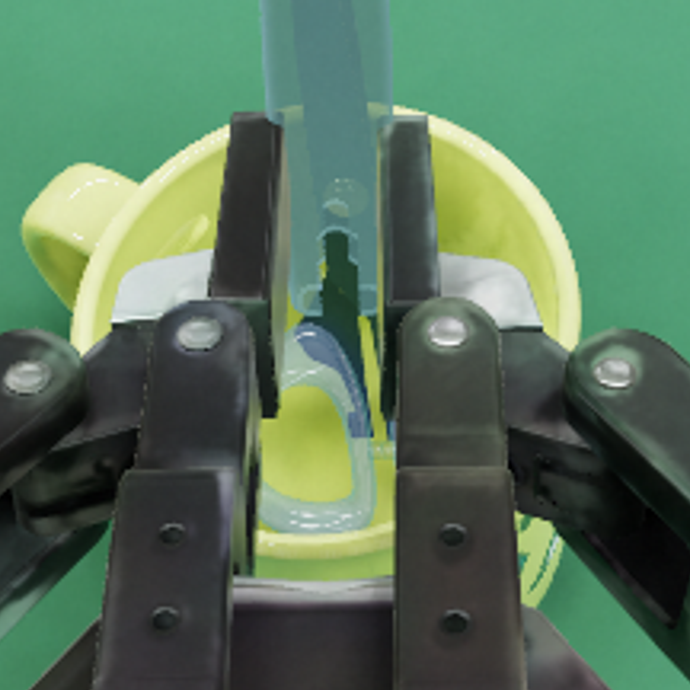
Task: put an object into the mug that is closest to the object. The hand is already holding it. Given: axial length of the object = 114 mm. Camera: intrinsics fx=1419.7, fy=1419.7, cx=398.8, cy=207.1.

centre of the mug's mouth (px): (321, 304)
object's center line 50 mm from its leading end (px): (331, 124)
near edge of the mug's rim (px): (381, 525)
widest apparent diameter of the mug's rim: 478 px
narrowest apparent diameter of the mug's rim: 416 px
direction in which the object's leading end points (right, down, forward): [-0.01, 0.53, 0.85]
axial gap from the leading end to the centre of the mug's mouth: 0.17 cm
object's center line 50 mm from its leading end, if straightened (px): (294, 126)
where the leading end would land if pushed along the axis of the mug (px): (341, 305)
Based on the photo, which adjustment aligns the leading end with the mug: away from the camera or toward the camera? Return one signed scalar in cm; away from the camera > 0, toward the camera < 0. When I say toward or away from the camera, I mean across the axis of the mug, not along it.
0.11
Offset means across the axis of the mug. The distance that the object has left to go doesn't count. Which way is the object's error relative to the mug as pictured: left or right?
Right
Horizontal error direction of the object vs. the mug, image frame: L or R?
R
